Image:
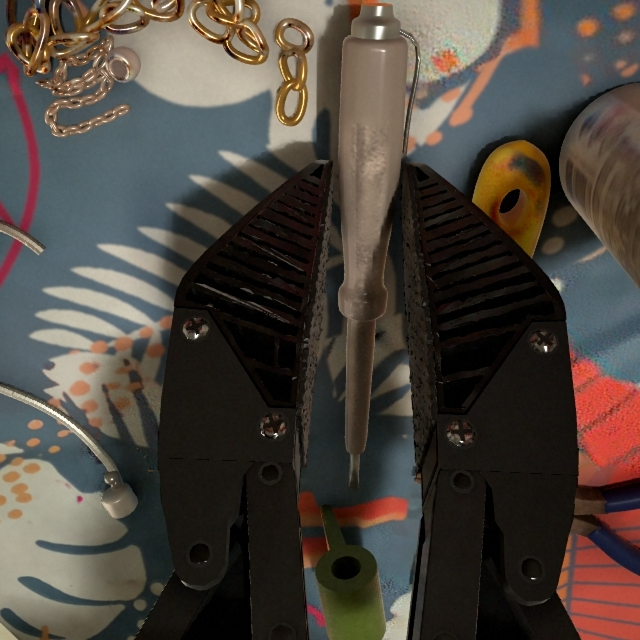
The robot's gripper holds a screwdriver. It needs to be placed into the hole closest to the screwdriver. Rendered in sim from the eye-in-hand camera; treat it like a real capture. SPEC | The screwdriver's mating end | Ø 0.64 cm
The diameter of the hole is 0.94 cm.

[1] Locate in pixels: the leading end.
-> (353, 488)
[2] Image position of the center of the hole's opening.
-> (345, 567)
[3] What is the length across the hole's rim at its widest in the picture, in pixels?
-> 30 px
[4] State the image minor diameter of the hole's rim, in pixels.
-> 23 px
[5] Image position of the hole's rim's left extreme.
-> (330, 570)
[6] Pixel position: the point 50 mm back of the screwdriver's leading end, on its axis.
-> (360, 345)
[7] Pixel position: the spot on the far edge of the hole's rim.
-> (344, 556)
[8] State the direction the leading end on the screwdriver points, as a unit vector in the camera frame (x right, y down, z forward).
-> [-0.01, 0.87, 0.49]
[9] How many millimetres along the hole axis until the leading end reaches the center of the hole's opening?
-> 26.8 mm
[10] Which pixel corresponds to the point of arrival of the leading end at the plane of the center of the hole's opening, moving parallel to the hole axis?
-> (364, 553)
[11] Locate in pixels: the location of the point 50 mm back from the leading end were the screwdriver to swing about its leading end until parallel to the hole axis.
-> (330, 342)
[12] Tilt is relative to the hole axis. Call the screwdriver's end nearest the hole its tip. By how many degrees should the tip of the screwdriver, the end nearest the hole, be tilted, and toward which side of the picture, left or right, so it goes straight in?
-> 9° to the right
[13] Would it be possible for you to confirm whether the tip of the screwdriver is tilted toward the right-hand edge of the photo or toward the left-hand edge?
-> It is tilted toward the left-hand edge.
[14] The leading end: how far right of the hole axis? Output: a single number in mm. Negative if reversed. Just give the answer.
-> 6.3
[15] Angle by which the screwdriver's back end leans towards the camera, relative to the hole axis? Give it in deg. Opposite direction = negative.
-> 3
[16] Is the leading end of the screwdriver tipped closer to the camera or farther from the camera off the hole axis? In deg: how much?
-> Farther, 3°
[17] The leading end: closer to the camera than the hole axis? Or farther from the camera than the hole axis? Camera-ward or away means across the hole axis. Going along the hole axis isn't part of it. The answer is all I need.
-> Farther
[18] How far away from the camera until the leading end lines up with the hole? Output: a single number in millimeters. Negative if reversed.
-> -4.3
